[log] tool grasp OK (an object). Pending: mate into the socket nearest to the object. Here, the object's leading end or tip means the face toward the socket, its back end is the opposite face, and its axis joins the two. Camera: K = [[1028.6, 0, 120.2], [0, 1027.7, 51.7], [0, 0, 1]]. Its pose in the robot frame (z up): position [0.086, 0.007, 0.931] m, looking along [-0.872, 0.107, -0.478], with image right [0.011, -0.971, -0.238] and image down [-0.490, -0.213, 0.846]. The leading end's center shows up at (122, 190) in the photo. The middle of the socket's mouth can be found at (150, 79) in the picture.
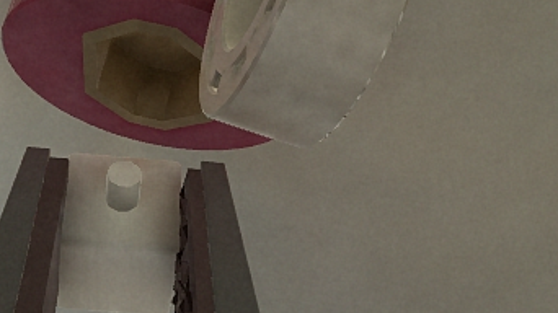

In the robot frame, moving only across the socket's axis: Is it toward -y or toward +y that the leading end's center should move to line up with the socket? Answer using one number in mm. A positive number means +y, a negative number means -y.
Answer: 0
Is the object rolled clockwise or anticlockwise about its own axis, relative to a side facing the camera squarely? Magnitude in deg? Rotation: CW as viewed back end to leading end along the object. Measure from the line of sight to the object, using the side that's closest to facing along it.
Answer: clockwise, 1°
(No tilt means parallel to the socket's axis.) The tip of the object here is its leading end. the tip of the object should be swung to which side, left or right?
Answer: right
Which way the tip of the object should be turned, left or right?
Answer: It should be turned to the right.
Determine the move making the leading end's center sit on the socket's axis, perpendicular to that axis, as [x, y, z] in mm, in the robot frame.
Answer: [-0.1, 0.1, 0.0]
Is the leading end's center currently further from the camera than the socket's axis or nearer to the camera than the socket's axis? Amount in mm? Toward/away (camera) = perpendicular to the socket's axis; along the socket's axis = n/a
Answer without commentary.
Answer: 0 mm
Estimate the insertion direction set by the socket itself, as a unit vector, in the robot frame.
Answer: [0.00, 0.00, -1.00]
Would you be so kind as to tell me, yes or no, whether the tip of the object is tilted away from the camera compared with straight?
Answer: Yes
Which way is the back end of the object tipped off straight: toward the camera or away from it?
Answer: The back end is tipped toward the camera.
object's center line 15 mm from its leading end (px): (116, 269)
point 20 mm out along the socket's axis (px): (122, 188)
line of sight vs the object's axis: 50°
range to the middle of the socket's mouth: 17.1 cm
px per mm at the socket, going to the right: 6.0
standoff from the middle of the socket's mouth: 20 mm
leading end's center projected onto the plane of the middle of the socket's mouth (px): (151, 79)
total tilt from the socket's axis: 21°
